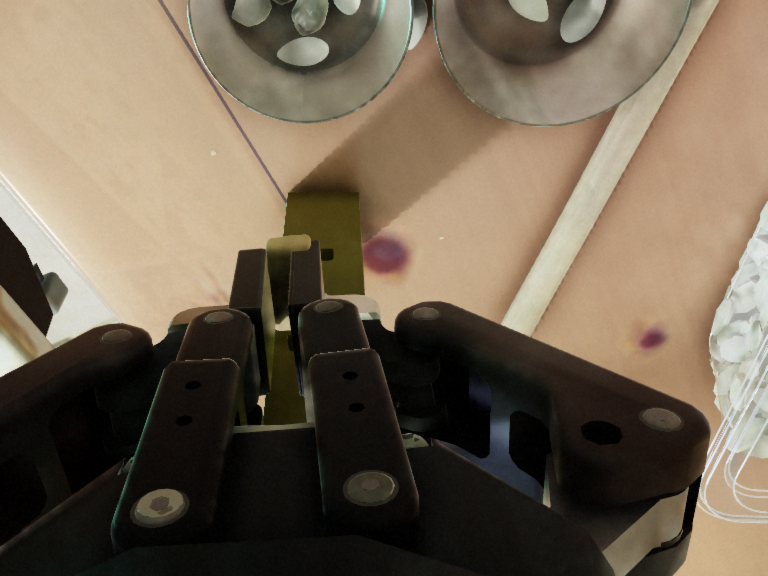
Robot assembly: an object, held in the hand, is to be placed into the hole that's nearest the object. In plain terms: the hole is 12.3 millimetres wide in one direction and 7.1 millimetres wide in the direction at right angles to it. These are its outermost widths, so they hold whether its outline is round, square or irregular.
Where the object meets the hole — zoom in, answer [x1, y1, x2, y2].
[200, 220, 370, 390]
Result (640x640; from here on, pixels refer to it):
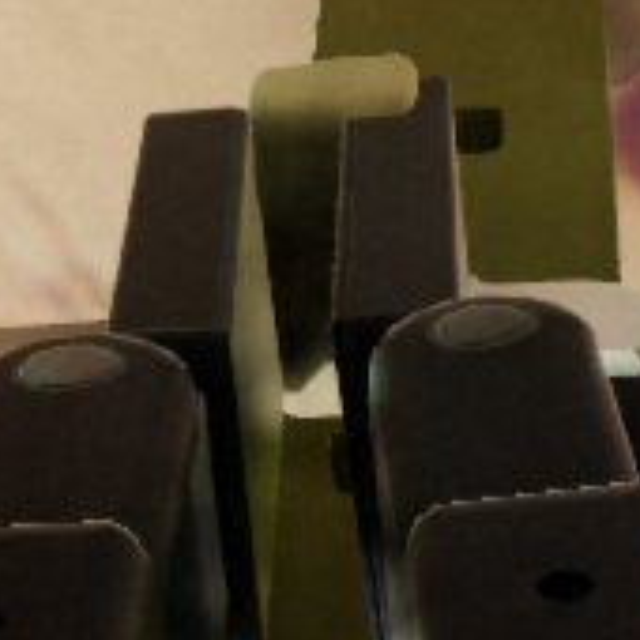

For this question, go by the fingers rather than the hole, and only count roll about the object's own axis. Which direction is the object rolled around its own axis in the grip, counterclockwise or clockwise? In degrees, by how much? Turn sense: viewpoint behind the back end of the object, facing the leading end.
clockwise, 8°

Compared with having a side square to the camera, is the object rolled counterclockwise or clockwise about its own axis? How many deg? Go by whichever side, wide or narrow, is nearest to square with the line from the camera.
clockwise, 10°

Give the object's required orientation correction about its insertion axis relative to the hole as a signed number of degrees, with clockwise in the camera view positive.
-5°

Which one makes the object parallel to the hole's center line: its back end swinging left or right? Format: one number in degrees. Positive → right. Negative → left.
+1

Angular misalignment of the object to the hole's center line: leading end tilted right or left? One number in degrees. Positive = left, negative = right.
-1
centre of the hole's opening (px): [415, 464]
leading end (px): [352, 406]
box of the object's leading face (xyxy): [281, 381, 428, 431]
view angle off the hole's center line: 51°
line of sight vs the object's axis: 51°
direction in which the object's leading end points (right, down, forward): [-0.01, 0.81, 0.59]
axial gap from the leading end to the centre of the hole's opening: 5 mm
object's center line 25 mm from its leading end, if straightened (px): [335, 96]
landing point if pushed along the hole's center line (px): [356, 466]
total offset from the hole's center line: 4 mm
